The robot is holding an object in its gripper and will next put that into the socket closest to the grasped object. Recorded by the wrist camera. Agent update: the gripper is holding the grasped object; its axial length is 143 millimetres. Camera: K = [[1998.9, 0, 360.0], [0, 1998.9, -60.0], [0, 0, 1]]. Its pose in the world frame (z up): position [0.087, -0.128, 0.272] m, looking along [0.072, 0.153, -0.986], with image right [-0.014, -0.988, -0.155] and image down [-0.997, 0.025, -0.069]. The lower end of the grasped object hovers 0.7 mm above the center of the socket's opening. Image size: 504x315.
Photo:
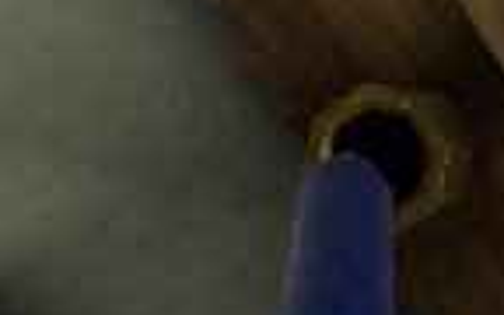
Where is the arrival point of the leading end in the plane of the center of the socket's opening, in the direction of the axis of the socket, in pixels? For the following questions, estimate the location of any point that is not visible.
(347, 160)

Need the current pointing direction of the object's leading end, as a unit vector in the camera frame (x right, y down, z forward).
[0.01, -0.18, 0.98]

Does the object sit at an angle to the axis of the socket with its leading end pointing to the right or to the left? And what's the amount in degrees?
8 degrees left

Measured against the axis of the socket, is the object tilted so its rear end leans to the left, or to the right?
Right

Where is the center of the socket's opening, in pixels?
(375, 159)

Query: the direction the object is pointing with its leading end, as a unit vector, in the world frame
[0.25, 0.13, -0.96]

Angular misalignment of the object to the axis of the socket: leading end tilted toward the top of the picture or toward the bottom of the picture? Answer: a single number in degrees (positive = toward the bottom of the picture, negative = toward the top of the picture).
-14

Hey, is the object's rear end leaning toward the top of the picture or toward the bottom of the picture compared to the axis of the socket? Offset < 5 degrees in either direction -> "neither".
Down

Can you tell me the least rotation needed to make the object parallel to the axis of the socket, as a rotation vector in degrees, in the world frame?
[-8, 15, 0]

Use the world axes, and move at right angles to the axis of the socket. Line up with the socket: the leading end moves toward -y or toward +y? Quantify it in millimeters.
3 mm -y

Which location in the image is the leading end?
(346, 160)

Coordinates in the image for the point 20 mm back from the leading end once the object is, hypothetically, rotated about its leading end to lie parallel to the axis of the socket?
(317, 167)

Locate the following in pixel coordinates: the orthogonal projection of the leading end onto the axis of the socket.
(375, 160)

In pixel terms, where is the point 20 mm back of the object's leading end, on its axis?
(343, 213)

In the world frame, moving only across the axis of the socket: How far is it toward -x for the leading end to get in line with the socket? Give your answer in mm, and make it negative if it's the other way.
0
